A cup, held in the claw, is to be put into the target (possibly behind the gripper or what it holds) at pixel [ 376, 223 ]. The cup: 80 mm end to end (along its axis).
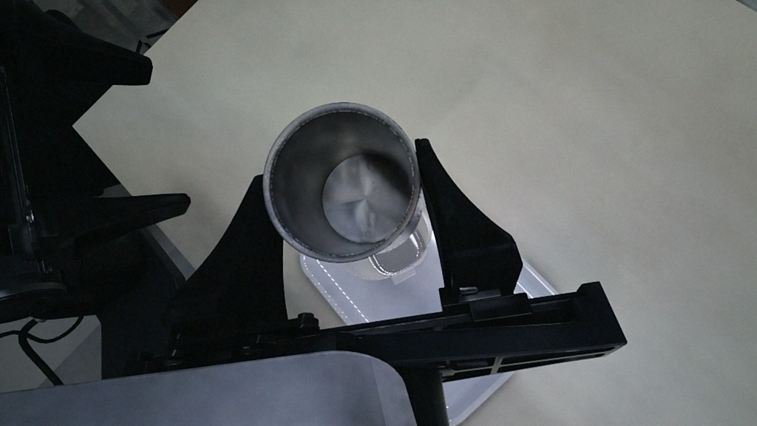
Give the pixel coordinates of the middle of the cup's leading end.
[369, 200]
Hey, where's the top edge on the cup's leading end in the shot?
[368, 147]
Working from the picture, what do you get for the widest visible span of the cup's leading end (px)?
107 px
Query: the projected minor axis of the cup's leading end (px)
105 px
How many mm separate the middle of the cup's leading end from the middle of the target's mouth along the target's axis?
Unclear when looking along the axis: about 17 to 45 mm. A look from the side would settle it.
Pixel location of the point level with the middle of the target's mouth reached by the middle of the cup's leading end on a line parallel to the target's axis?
[376, 210]
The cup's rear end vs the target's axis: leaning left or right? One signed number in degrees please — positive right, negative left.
-1
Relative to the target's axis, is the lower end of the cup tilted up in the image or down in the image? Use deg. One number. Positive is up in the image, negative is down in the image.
+6
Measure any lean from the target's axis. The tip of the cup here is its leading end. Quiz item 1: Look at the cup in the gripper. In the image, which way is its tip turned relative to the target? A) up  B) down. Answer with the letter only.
A
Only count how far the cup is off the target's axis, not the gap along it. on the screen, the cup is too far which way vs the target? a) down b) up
b
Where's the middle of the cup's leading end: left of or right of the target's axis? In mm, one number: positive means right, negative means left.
-0.1
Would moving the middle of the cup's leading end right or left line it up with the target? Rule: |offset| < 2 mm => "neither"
neither
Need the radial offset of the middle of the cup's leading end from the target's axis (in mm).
9.8 mm
